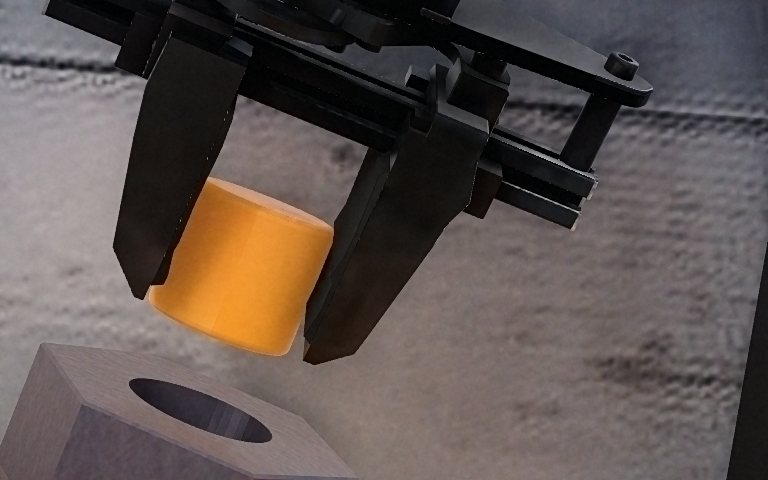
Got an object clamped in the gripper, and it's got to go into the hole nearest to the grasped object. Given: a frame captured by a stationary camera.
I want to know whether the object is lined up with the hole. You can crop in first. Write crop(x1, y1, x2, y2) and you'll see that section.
crop(0, 150, 330, 480)
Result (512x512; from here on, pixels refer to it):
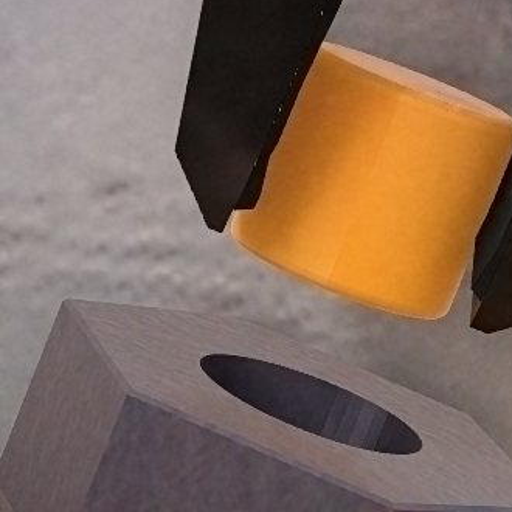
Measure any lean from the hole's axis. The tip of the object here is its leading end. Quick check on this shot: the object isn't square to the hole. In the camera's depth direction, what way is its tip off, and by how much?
Toward the camera, 3°
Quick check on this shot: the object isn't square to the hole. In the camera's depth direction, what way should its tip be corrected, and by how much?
Away from the camera, 3°
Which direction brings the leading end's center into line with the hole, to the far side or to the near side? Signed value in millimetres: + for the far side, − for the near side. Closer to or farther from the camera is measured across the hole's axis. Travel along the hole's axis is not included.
+0.1
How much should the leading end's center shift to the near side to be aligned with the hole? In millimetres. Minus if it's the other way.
-0.1
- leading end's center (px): [336, 277]
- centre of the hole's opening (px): [311, 403]
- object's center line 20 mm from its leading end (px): [399, 119]
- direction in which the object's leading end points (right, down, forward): [-0.37, 0.92, 0.08]
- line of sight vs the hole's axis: 77°
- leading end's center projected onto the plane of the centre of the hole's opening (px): [289, 394]
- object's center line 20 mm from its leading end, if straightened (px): [399, 121]
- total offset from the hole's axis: 2.8 mm
